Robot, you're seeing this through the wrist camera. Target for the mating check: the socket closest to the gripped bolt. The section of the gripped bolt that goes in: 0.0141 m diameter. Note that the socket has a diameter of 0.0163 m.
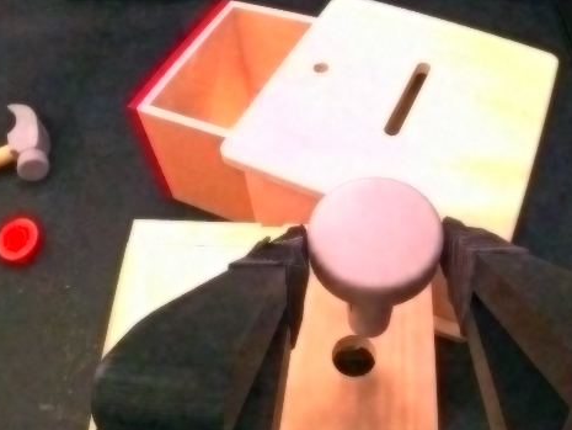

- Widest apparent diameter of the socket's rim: 45 px
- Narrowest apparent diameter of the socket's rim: 42 px
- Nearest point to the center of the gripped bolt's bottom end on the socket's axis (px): (355, 329)
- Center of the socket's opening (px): (354, 355)
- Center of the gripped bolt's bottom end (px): (368, 319)
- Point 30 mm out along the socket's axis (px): (355, 325)

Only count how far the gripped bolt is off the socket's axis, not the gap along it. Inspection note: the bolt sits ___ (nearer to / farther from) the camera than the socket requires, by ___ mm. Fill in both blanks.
Farther from, 4.0 mm

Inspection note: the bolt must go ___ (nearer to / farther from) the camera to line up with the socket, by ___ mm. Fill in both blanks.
Nearer to, 4.0 mm
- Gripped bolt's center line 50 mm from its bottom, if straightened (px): (376, 242)

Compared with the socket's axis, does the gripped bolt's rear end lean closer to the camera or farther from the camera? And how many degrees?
Farther, 1°

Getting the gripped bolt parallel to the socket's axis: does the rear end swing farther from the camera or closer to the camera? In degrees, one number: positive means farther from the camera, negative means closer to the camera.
-1
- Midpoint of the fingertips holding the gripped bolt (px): (373, 231)
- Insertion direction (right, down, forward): [0.00, 0.60, 0.80]
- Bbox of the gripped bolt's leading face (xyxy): [347, 300, 389, 338]
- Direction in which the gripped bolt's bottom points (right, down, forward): [0.01, 0.61, 0.79]
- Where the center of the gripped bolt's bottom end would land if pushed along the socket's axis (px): (365, 346)
